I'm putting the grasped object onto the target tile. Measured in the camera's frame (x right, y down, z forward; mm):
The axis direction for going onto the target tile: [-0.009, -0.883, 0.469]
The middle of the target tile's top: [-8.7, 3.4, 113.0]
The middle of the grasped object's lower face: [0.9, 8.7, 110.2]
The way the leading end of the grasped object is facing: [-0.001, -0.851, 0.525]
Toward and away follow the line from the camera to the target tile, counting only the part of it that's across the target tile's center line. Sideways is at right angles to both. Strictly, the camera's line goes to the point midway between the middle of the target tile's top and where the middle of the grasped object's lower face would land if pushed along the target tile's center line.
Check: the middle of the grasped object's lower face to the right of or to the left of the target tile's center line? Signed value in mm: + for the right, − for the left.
9.5

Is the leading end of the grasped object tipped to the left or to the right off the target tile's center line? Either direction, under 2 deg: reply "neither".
neither

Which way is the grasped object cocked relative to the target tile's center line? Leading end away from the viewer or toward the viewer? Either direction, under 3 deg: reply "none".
Away
